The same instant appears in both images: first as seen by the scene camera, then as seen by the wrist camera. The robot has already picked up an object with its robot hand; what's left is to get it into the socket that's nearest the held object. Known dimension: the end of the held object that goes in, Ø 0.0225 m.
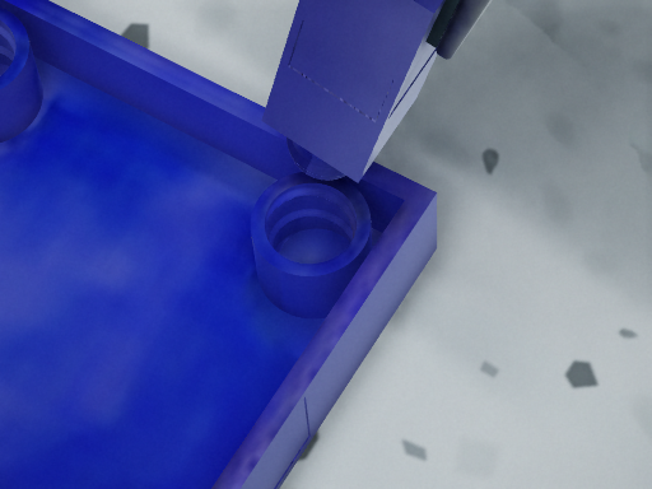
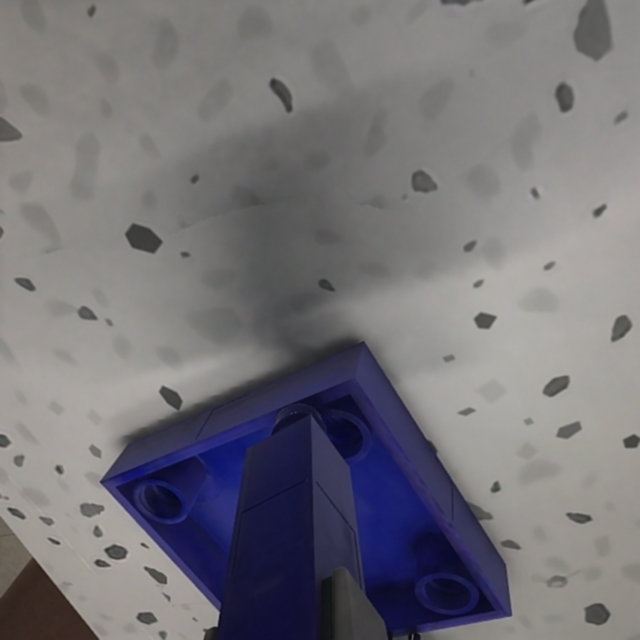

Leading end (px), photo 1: [325, 145]
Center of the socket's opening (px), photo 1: [310, 223]
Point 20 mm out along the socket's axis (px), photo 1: [306, 185]
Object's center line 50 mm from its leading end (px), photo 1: [355, 69]
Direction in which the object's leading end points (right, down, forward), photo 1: [-0.15, 0.34, 0.93]
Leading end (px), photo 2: [298, 422]
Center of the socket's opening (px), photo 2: [336, 438]
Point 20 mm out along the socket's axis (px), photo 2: [328, 468]
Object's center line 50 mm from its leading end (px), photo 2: [297, 500]
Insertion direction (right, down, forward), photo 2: [0.19, -0.46, 0.87]
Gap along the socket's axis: 7.8 mm
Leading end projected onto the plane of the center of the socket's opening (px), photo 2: [302, 412]
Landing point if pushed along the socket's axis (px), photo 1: [326, 160]

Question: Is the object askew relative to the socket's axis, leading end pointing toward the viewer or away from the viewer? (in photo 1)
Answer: Away

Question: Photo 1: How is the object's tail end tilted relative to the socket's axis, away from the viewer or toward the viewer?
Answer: Toward

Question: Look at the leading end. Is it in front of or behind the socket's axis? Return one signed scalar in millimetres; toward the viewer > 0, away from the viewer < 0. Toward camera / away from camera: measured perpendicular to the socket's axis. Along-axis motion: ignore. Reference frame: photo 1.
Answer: -19.1

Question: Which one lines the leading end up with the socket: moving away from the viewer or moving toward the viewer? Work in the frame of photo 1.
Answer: Toward

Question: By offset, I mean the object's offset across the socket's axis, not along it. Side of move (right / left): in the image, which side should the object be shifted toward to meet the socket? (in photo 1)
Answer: Left

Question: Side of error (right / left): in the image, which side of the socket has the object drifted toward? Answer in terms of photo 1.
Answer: Right

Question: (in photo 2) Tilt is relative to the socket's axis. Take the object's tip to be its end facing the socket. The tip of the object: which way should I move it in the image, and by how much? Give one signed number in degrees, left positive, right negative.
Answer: -11°

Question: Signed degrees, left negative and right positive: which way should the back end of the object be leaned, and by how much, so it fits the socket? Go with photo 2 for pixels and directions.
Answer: -11°
